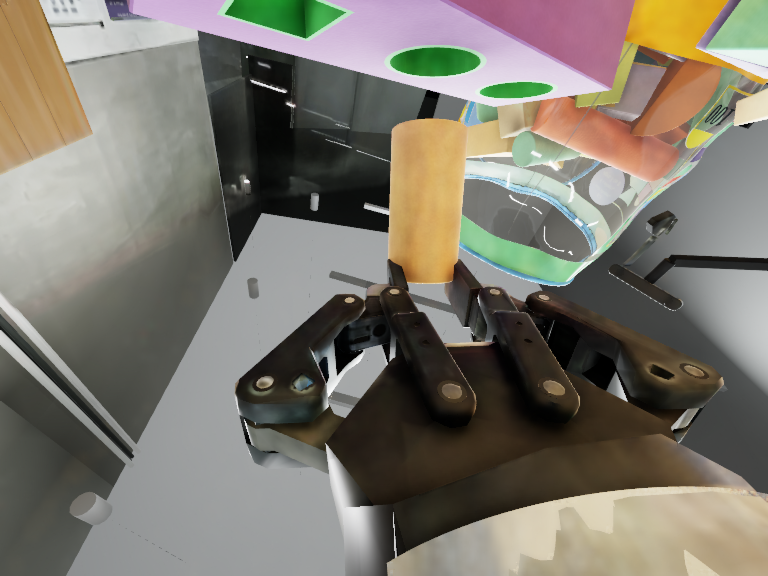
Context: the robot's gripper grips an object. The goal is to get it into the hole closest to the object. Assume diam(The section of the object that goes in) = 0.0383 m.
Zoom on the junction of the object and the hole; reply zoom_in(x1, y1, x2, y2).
zoom_in(240, 0, 650, 410)
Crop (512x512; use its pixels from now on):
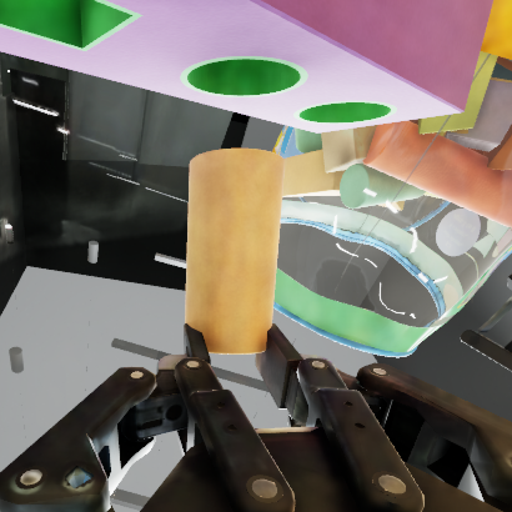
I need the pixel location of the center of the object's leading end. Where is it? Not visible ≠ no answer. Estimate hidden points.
(236, 162)
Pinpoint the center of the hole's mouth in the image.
(242, 79)
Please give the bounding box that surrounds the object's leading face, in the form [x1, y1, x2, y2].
[189, 147, 285, 174]
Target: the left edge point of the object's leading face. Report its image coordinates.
(189, 162)
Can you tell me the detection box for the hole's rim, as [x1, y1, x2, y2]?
[187, 59, 300, 95]
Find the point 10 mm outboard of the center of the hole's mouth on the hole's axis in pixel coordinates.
(240, 111)
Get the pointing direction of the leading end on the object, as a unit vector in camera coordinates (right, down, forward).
[0.02, -0.97, -0.23]
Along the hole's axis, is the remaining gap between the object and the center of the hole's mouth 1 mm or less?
no
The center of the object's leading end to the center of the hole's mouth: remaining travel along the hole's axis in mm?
26.4 mm
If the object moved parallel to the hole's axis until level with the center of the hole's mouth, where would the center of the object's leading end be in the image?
(242, 83)
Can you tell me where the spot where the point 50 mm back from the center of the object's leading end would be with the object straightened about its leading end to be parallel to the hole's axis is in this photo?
(227, 286)
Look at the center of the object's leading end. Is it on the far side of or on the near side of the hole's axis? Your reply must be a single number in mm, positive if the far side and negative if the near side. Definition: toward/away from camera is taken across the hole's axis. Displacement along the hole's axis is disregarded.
4.2
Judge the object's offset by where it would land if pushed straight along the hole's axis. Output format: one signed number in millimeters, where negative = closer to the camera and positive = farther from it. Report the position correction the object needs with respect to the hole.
-4.2
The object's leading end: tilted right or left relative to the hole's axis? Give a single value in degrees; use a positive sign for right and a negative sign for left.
-2
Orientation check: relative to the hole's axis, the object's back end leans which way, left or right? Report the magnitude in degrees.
right, 2°
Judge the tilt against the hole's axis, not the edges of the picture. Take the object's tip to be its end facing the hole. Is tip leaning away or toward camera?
away
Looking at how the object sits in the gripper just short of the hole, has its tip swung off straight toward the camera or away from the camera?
Its tip has swung 8° away from the camera.
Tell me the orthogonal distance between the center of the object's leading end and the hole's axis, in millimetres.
4.2 mm
